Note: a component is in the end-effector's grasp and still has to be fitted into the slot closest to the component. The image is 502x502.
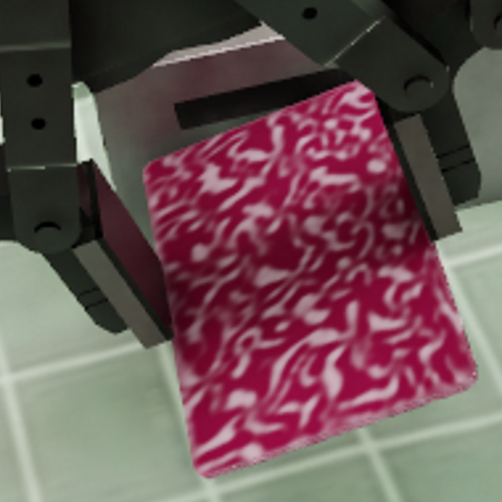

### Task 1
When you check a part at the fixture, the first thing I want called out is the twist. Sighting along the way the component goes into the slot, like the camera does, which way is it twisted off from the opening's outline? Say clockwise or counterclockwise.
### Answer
counterclockwise
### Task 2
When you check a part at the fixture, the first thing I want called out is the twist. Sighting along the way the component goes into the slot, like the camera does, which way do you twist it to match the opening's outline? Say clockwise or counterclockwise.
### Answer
clockwise
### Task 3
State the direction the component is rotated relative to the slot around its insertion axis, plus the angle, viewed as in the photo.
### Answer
counterclockwise, 15°
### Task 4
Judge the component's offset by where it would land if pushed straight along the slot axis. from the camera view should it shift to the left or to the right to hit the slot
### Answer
to the right
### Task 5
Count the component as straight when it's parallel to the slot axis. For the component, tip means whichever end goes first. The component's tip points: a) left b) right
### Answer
b
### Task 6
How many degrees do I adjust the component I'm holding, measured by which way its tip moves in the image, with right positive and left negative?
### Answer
-4°
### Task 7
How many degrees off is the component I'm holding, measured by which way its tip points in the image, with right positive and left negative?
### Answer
4°
